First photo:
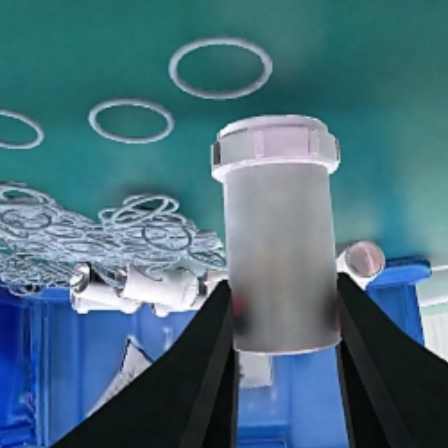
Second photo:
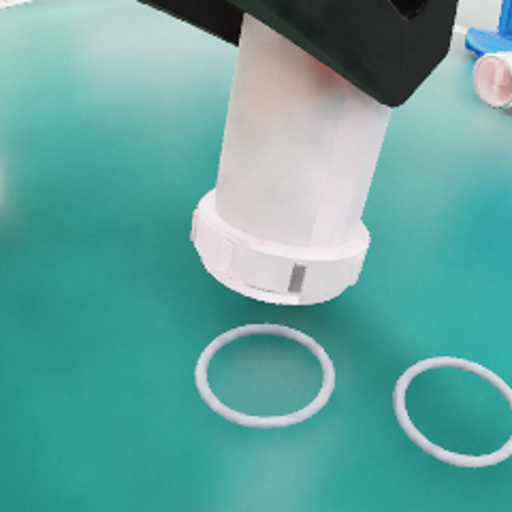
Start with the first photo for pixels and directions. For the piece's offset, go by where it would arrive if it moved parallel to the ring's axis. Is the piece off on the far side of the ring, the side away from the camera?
Yes
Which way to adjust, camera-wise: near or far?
Near.
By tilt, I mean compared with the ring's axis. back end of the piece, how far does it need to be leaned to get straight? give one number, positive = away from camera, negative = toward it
-11°
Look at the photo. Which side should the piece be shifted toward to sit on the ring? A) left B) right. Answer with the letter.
A
